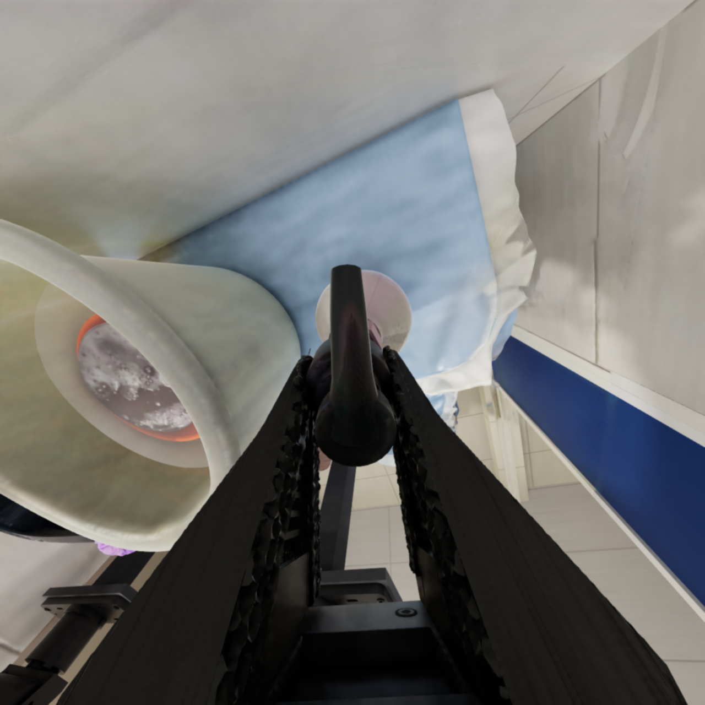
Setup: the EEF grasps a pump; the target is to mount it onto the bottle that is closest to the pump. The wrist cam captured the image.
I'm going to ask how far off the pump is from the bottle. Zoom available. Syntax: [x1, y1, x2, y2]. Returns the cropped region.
[250, 270, 490, 510]
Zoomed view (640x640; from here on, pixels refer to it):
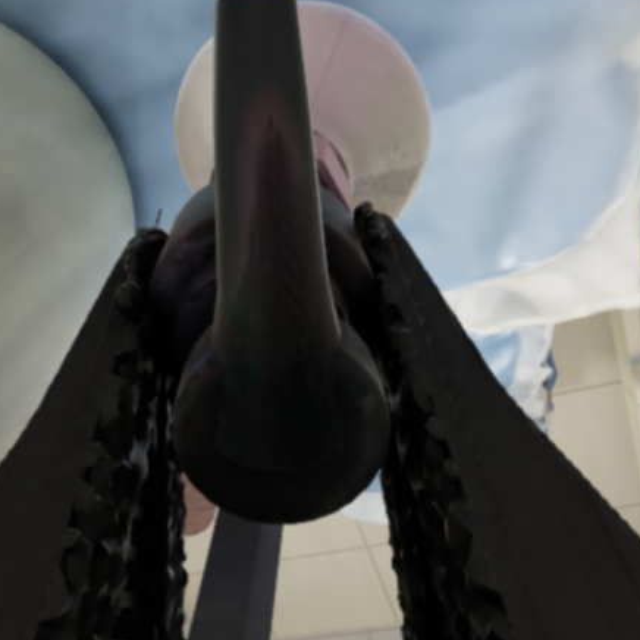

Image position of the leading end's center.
(265, 266)

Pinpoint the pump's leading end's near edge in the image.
(290, 170)

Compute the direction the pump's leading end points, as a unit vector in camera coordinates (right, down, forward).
[-0.01, -0.31, 0.95]

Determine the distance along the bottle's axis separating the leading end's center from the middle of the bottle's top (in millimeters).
11.1

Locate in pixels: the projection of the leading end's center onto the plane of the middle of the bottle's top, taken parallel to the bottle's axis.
(273, 237)

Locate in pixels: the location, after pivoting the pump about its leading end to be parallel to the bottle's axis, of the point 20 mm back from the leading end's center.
(245, 341)

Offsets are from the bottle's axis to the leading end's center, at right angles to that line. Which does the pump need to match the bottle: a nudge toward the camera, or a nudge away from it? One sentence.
It needs a nudge toward the camera.

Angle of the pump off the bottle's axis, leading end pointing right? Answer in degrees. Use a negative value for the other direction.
-5

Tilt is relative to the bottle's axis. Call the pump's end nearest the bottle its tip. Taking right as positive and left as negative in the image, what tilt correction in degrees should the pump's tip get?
5°

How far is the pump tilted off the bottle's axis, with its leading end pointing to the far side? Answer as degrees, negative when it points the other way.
6

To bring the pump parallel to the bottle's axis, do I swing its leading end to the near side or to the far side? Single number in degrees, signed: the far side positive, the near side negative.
-6
